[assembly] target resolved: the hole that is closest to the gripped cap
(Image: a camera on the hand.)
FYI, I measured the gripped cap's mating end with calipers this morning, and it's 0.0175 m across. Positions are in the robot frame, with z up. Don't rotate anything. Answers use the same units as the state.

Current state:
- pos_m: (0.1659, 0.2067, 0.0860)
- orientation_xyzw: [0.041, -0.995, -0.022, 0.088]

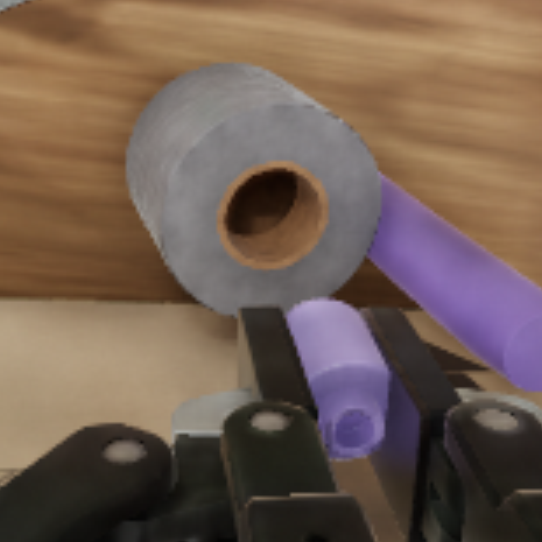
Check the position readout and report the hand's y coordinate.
0.2067 m
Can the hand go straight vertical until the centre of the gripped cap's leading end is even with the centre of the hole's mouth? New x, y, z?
(0.1659, 0.2067, 0.0404)
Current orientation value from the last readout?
[0.041, -0.995, -0.022, 0.088]
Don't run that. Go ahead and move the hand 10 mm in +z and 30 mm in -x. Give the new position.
(0.1359, 0.2067, 0.0960)
